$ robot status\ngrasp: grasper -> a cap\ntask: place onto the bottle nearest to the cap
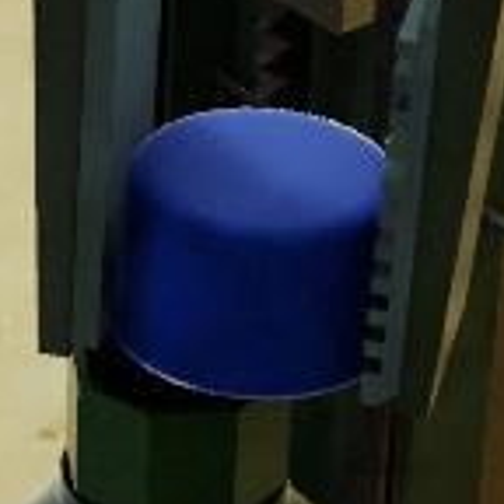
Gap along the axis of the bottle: 0.59 cm

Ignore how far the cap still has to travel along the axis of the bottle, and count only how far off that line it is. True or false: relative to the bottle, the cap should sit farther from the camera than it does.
True

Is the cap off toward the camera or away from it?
toward

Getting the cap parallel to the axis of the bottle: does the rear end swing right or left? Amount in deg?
Left, 1 degree
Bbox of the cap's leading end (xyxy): [108, 242, 398, 399]
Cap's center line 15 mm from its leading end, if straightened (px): x=260, y=199
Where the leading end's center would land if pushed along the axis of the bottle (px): x=250, y=363
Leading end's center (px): x=253, y=318
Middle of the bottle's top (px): x=180, y=351
